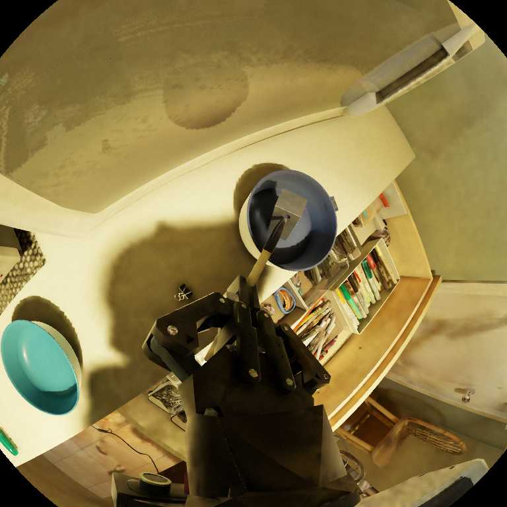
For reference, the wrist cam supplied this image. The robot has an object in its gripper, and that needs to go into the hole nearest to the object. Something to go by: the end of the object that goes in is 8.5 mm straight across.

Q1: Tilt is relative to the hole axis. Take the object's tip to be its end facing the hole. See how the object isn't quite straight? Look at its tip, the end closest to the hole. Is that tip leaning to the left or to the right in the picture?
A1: Right
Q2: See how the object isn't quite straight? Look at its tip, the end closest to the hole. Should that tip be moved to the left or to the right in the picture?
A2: Left
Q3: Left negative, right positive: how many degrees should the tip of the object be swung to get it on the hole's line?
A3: -4°
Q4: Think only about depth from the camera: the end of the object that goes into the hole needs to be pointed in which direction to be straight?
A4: Away from the camera
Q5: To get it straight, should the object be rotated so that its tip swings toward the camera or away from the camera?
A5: Away from the camera
